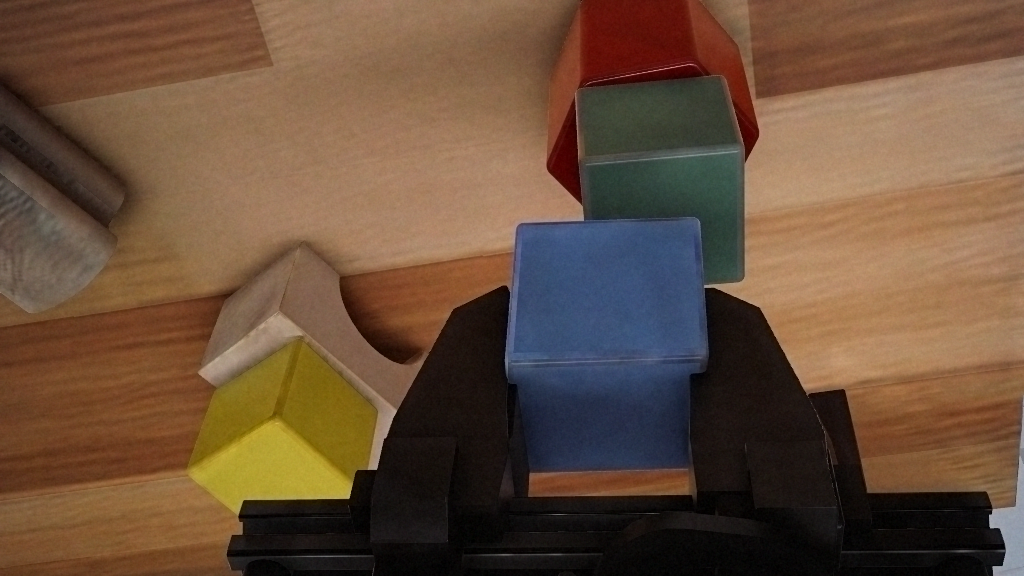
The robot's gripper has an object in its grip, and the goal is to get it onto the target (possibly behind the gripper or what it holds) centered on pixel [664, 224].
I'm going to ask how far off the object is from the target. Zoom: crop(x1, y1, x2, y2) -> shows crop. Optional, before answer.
crop(290, 0, 850, 560)
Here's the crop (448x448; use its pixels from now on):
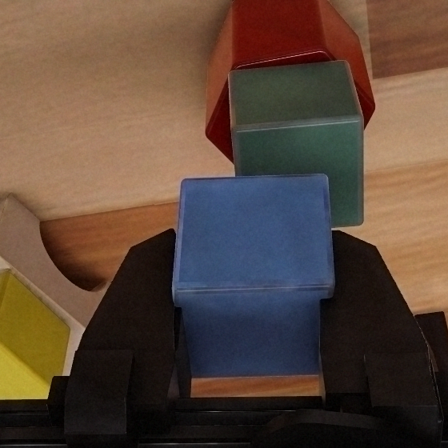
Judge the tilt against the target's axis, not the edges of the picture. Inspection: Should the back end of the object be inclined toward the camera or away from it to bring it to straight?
The back end should be inclined 12° toward the camera.
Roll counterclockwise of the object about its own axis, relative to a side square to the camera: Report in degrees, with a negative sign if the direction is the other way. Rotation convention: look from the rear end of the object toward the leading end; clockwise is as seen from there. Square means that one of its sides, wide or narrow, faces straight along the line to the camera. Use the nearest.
-4
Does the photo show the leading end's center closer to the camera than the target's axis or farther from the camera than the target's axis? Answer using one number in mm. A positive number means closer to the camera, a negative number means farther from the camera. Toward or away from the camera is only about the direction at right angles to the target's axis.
3.3
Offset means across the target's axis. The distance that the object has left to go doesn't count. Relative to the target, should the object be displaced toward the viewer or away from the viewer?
Away from the viewer
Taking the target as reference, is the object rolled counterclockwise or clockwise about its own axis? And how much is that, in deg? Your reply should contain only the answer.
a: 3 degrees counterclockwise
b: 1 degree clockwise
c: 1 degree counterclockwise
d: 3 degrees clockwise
d
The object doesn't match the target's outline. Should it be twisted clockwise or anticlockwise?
anticlockwise
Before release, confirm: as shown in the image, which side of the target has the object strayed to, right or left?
Left
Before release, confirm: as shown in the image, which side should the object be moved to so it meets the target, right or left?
Right
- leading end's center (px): x=252, y=223
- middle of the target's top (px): x=299, y=179
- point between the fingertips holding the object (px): x=252, y=273
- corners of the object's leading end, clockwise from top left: x=180, y=175, x=327, y=170, x=318, y=266, x=185, y=270
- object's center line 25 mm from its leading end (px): x=260, y=318
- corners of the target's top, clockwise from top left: x=230, y=126, x=365, y=117, x=363, y=228, x=238, y=236
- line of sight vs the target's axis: 33 degrees
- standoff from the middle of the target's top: 19.7 mm
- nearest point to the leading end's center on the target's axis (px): x=307, y=230
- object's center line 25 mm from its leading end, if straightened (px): x=258, y=300
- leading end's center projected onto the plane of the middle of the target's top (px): x=248, y=172
